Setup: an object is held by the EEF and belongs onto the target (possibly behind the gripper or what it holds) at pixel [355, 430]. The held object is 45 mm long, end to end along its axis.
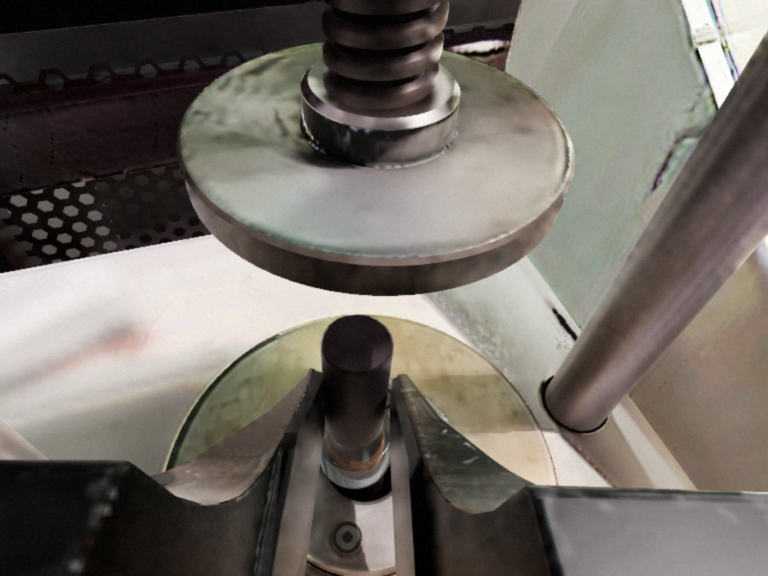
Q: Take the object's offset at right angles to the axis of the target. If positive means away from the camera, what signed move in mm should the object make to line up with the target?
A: -2.2 mm

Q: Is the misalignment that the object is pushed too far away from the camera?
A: Yes

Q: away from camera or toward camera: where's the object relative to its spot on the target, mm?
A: away from camera, 2.2 mm
